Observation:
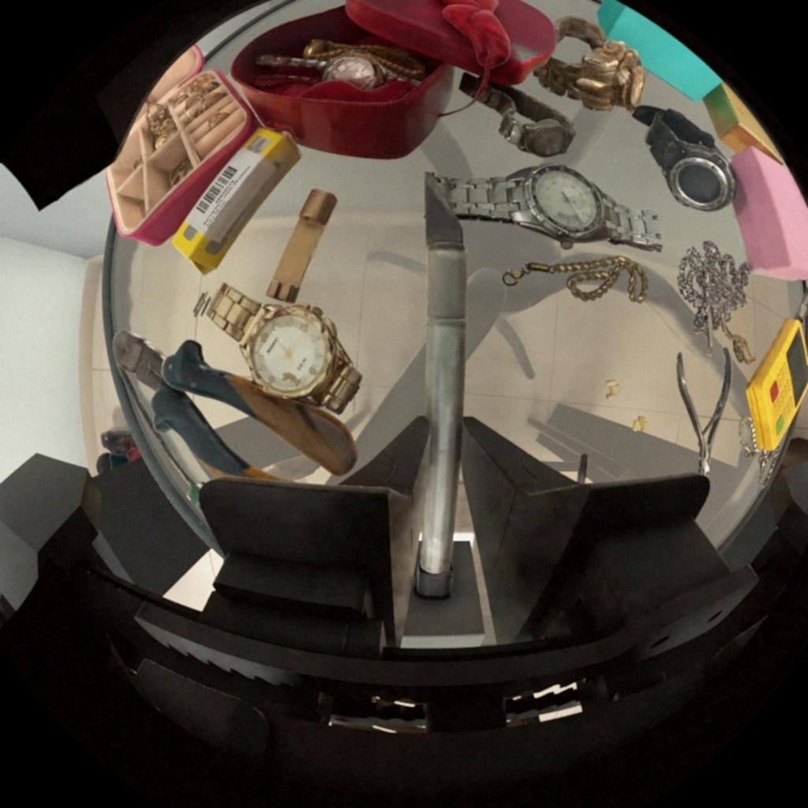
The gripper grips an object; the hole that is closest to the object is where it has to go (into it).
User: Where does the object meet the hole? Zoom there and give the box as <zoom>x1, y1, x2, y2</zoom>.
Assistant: <zoom>370, 510, 520, 660</zoom>
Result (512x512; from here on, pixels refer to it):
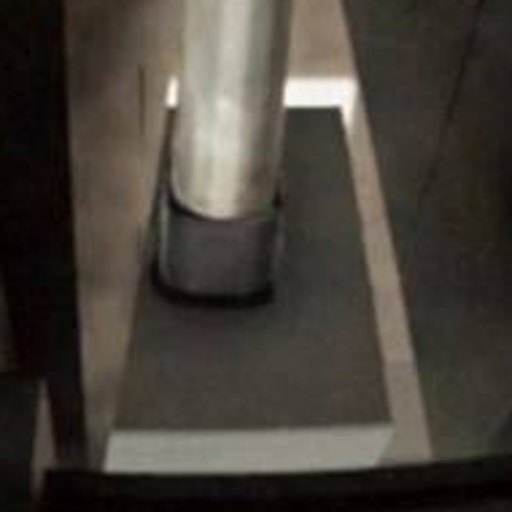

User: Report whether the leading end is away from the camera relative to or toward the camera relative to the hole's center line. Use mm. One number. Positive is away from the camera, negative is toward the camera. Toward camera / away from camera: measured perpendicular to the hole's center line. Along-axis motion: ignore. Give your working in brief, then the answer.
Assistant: Leading end at [217, 261], hole at [216, 255]
Gap along the axis ≈ 1.8 mm
Pushed straight in, it lands at [216, 268]
Its miss has a component of 12.4 px toward the camera
Scale that way ≈ 6.15 px/mm
Offset = 12.4 / 6.15 = 2.0 mm
Answer: -2.0

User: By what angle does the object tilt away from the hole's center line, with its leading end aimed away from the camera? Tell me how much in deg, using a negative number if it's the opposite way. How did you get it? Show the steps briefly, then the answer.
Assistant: If it were straight, the object would be seen about 33° from end-on
It's seen about 43° from end-on
Its back end leans 43 - 33 = 10° away from the camera, so its leading end points toward the camera
Answer: -10

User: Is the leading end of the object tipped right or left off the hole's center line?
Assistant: Right
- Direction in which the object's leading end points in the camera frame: [0.00, 0.97, 0.25]
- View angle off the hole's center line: 33°
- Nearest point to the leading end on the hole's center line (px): [217, 248]
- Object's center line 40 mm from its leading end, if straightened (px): [251, 58]
